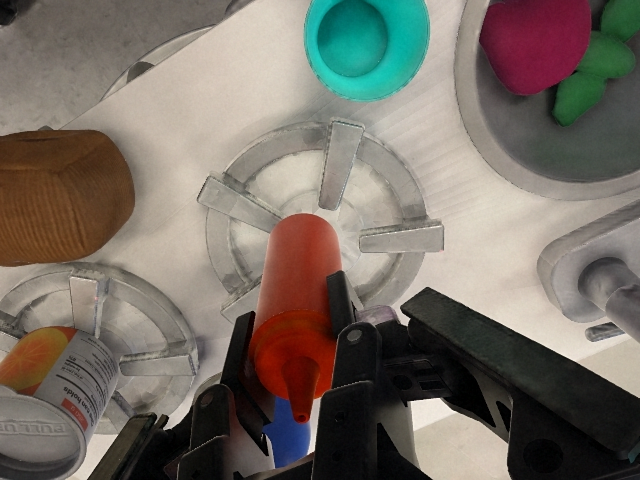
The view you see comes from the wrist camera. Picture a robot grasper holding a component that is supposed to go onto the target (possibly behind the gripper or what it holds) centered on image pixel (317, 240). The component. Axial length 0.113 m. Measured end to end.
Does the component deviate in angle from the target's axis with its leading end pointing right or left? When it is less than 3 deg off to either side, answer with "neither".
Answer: neither
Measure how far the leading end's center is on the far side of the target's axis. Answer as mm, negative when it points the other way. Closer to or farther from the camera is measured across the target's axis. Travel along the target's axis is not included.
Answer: -12.3
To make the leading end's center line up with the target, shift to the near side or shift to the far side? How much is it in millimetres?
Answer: far side, 12.3 mm
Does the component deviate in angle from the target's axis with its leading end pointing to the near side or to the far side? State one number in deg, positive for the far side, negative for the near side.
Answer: -2
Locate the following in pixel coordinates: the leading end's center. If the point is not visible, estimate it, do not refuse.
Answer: (303, 245)
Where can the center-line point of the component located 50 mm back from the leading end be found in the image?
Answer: (302, 298)
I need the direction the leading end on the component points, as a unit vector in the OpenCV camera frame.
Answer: [-0.03, -0.42, 0.91]
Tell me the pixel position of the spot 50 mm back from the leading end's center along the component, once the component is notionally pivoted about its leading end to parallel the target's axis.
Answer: (301, 295)
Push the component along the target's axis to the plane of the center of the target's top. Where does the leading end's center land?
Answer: (304, 221)
